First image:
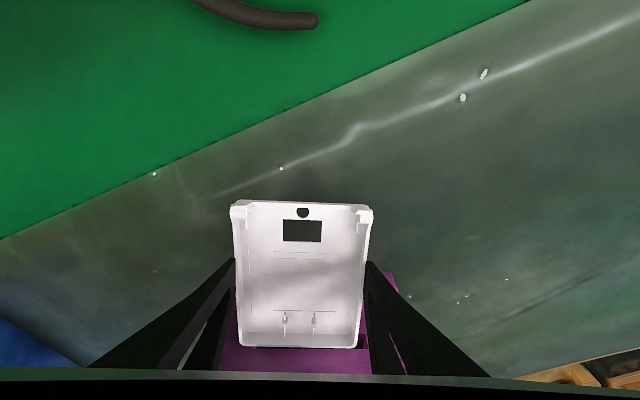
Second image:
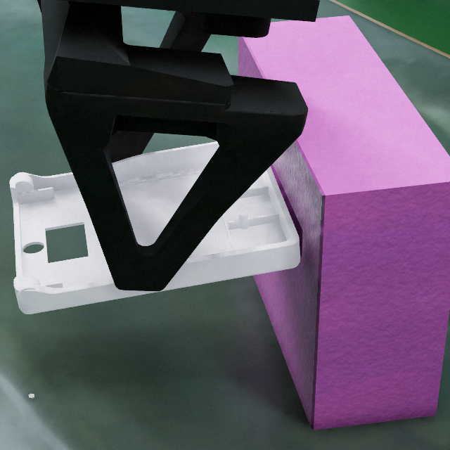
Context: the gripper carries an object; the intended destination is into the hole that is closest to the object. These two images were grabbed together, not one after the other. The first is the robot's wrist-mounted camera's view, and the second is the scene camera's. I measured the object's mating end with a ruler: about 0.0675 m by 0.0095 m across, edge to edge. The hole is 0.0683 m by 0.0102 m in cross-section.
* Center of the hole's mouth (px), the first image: [310, 340]
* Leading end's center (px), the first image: [298, 340]
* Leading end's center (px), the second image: [278, 196]
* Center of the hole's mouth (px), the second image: [276, 187]
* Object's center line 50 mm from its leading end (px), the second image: [128, 221]
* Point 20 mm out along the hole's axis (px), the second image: [218, 193]
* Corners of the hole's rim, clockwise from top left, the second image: [255, 125], [302, 230], [301, 257], [254, 150]
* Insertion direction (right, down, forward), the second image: [0.98, -0.11, 0.16]
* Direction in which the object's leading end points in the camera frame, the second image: [0.98, -0.17, 0.10]
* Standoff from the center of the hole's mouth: 1 mm
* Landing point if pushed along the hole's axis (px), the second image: [281, 196]
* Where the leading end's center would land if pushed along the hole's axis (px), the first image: [298, 342]

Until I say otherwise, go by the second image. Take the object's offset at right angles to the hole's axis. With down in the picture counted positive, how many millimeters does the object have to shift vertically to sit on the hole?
-3 mm

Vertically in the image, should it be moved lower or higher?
Higher

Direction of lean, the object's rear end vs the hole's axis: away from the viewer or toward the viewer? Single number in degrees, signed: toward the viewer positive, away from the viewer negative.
-3

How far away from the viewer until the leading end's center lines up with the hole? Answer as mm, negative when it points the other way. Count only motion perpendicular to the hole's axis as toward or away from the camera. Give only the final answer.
6

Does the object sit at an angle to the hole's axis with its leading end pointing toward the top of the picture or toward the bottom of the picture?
Up

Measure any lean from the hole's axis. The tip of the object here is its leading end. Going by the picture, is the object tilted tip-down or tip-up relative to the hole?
tip-up

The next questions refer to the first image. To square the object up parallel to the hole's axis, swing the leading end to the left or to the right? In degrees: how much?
Right, 1 degree

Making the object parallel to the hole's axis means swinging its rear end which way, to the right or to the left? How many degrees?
Left, 1 degree
